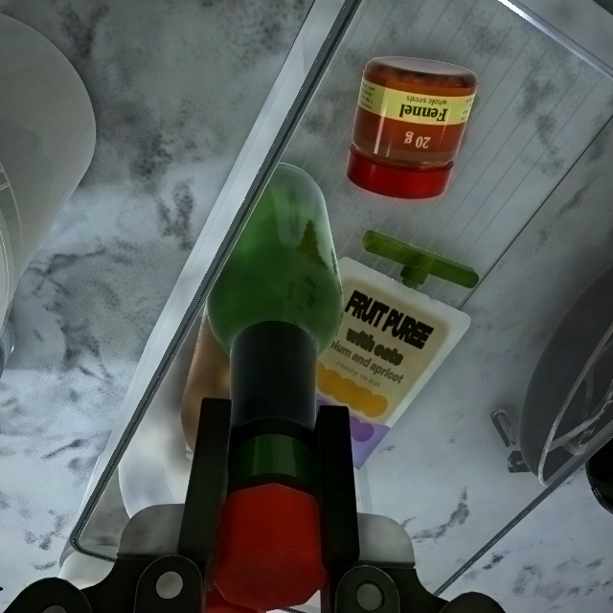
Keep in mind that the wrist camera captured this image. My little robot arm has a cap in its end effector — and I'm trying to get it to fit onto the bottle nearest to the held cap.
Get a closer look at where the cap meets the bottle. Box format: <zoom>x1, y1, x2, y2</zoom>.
<zoom>150, 420, 330, 600</zoom>
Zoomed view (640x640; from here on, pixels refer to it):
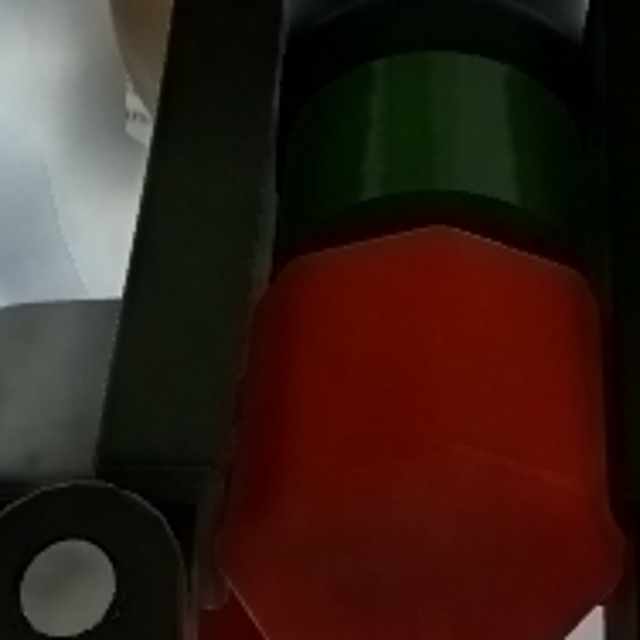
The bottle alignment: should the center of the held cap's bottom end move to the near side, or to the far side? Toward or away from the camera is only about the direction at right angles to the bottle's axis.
near side
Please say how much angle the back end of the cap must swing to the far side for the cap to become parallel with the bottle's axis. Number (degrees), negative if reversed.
-1
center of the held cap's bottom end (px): x=425, y=355
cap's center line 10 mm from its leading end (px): x=422, y=500
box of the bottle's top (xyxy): [275, 189, 589, 400]
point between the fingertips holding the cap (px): x=440, y=14
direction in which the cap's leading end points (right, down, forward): [-0.03, -0.54, 0.84]
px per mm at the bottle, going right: 15.7
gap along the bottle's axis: 0.0029 m
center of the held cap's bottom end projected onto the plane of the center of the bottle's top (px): x=426, y=317
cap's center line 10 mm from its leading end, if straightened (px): x=422, y=498
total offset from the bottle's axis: 0.0017 m
